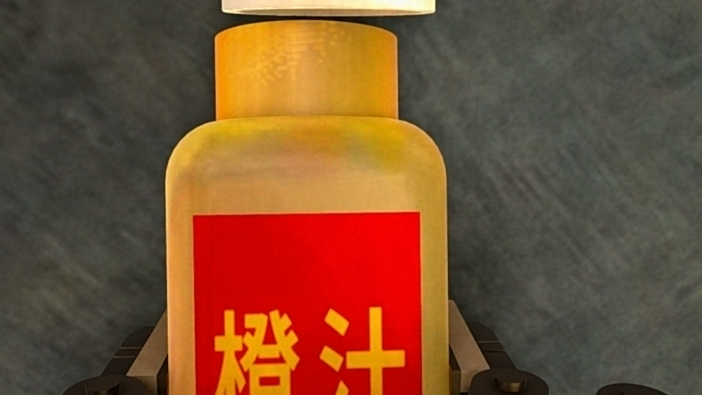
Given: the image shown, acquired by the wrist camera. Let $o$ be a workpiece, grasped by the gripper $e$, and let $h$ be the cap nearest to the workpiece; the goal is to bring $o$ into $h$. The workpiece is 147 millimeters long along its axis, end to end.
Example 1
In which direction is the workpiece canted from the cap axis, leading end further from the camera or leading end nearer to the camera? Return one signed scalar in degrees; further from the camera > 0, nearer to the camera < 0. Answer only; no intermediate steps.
12
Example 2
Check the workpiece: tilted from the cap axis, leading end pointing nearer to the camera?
no
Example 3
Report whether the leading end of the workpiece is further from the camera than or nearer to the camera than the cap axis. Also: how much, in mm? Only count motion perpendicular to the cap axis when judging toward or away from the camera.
Hard to tell from this view: probably between 1.0 mm further and 21.0 mm further. A closer look or another angle would help.
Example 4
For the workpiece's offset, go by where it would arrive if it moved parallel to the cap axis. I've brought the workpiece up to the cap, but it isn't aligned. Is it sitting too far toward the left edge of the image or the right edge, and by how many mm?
The left edge, 4.3 mm
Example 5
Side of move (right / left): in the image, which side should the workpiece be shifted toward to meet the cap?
Right
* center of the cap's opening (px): [329, 12]
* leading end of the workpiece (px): [306, 41]
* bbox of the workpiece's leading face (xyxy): [215, 19, 396, 58]
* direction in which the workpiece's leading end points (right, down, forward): [-0.01, -1.00, -0.01]
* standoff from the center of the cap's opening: 5.3 mm
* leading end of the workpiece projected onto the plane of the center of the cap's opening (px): [306, 13]
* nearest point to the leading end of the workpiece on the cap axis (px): [329, 41]
